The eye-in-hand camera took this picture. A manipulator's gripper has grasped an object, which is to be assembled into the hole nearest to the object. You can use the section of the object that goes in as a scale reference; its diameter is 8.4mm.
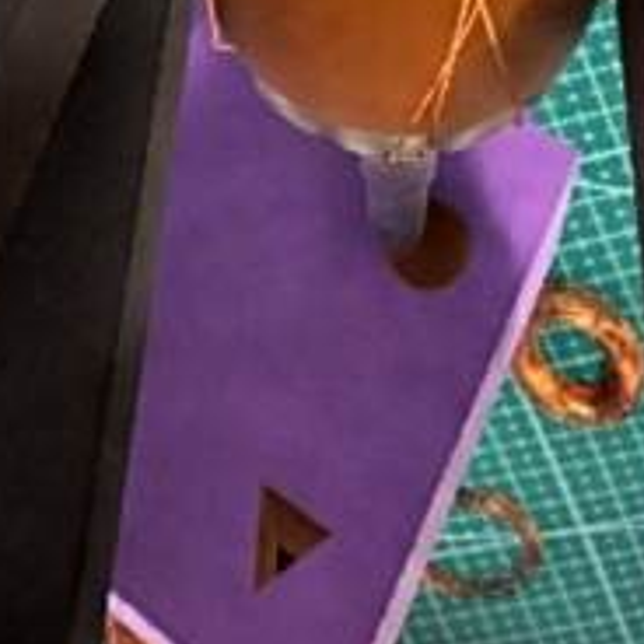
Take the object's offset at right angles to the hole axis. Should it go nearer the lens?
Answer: Yes

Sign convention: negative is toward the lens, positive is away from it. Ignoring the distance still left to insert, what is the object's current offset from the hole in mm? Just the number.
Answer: 1.7

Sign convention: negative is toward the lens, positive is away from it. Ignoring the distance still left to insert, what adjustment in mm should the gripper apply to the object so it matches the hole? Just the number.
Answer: -1.7

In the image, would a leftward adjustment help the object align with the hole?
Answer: No
